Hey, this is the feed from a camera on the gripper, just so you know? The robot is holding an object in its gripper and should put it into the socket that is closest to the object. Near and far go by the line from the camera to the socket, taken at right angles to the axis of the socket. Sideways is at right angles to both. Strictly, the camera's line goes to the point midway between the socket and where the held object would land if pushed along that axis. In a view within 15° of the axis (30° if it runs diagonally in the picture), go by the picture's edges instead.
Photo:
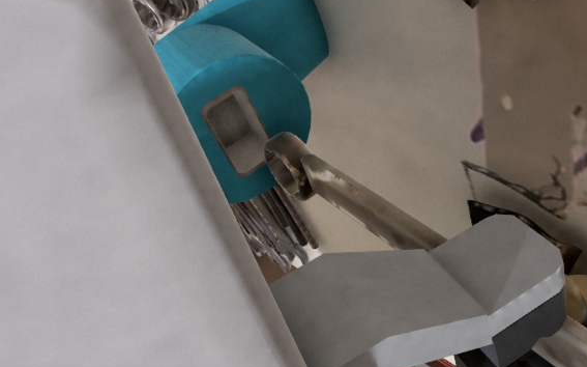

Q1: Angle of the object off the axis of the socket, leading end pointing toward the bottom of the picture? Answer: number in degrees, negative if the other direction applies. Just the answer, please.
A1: +7
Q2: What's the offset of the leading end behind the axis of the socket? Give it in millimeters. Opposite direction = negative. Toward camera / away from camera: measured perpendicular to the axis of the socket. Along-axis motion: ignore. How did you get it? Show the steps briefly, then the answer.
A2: Leading end at (275, 155), socket at (240, 133)
Gap along the axis ≈ 2.3 mm
Pushed straight in, it lands at (272, 152)
Its miss has a component of 35.8 px away from the viewer
Scale that way ≈ 2.6 px/mm
Offset = 35.8 / 2.6 = 13.8 mm
So: +13.8
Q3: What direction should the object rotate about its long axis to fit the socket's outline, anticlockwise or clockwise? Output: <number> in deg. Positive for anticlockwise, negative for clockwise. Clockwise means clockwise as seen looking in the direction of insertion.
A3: +4
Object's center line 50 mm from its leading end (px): (372, 217)
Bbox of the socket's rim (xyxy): [201, 86, 275, 176]
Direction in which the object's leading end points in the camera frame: [-0.58, -0.28, 0.77]
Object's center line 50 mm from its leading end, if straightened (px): (357, 235)
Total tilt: 7°
